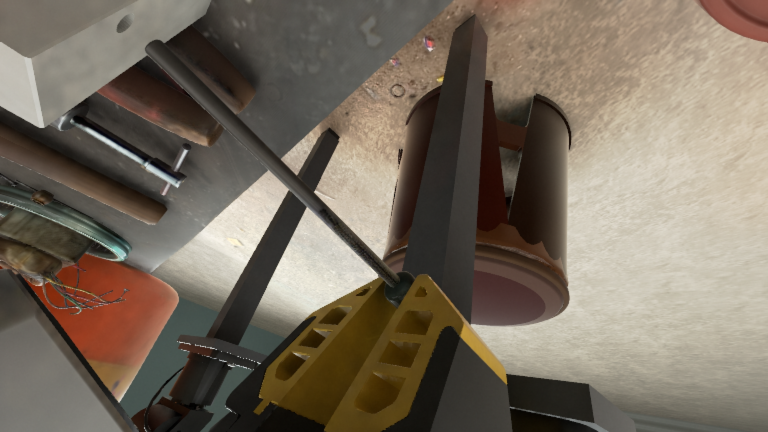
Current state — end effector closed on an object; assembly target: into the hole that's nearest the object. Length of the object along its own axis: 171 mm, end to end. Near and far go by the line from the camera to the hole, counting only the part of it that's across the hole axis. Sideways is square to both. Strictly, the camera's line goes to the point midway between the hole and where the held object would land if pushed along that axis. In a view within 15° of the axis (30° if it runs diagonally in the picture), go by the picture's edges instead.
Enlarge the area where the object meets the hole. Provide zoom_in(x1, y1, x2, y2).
zoom_in(60, 0, 280, 220)
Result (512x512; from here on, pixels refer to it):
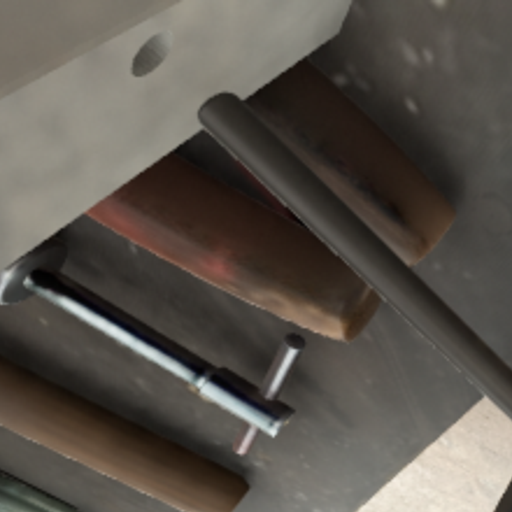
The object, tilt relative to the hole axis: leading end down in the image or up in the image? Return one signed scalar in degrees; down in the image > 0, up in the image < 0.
-8
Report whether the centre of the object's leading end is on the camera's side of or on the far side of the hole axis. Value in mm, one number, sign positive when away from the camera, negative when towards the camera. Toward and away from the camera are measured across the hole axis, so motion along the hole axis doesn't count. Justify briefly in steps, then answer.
Leading end at (213,104), hole at (152,54)
Gap along the axis ≈ 7.2 mm
Pushed straight in, it lands at (138,43)
Its miss has a component of 17.5 px towards the camera
Scale that way ≈ 4.39 px/mm
Offset = 17.5 / 4.39 = 4.0 mm
Answer: -4.0
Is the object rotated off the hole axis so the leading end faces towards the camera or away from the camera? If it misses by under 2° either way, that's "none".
Away
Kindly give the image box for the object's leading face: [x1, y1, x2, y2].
[192, 88, 233, 120]
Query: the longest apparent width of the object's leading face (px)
47 px
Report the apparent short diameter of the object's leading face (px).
21 px
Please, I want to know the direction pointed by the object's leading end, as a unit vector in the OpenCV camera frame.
[-0.59, -0.69, -0.42]
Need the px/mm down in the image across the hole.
9.2
